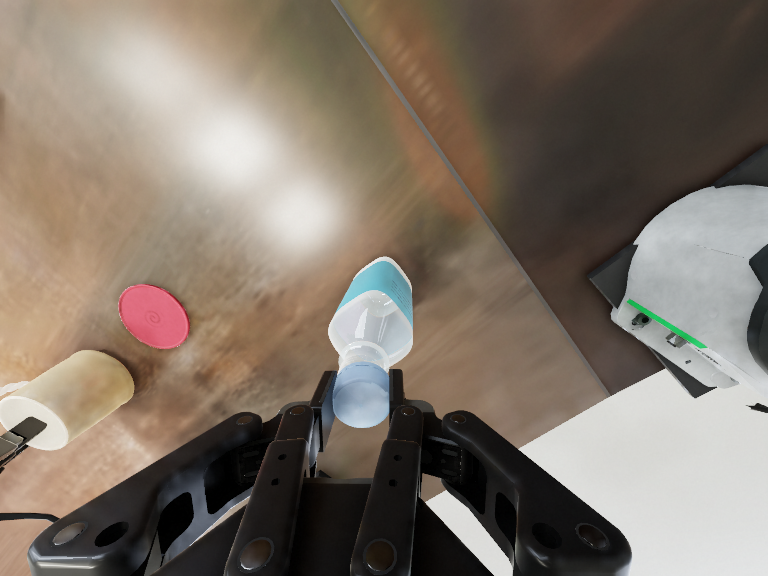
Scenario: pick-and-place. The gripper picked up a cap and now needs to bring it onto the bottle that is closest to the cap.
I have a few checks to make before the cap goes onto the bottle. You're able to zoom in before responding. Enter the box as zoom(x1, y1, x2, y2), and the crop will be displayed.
zoom(290, 310, 400, 420)
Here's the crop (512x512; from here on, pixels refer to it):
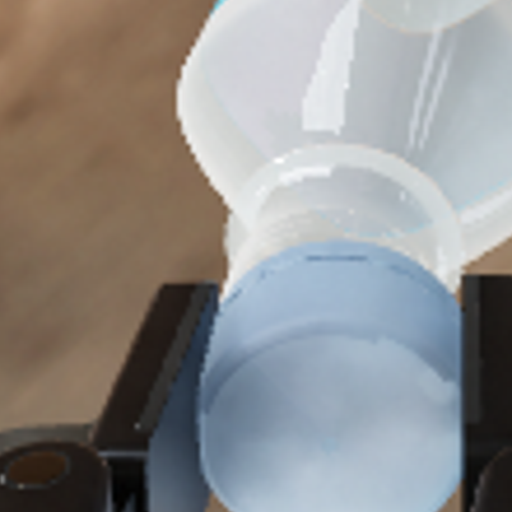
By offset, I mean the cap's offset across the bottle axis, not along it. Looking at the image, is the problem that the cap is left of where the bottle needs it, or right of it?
It's right of it.
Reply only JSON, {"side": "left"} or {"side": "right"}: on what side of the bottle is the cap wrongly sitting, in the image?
{"side": "right"}
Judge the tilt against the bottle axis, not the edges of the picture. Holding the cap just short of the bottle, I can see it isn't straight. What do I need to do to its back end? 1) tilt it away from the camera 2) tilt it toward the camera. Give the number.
1
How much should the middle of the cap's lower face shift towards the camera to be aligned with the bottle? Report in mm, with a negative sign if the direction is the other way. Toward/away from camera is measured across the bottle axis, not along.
-3.5
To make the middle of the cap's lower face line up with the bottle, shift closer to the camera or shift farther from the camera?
farther
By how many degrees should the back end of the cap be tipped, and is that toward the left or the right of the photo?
4°, toward the left.
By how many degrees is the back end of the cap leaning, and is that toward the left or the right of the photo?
4°, toward the right.
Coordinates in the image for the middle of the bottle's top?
(325, 328)
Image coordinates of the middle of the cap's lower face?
(341, 351)
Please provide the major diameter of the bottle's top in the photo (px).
216
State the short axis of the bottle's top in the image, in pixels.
172
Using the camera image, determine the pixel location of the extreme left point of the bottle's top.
(219, 304)
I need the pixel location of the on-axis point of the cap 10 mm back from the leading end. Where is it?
(335, 407)
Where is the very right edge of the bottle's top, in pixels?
(431, 352)
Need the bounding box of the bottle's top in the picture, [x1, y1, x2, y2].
[220, 237, 432, 414]
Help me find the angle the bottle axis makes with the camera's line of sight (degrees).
40
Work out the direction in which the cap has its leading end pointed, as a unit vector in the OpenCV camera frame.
[0.00, -0.31, 0.95]
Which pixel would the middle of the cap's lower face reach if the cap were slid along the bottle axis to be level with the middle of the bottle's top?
(350, 310)
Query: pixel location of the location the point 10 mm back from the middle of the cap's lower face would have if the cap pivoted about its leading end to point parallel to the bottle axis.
(328, 411)
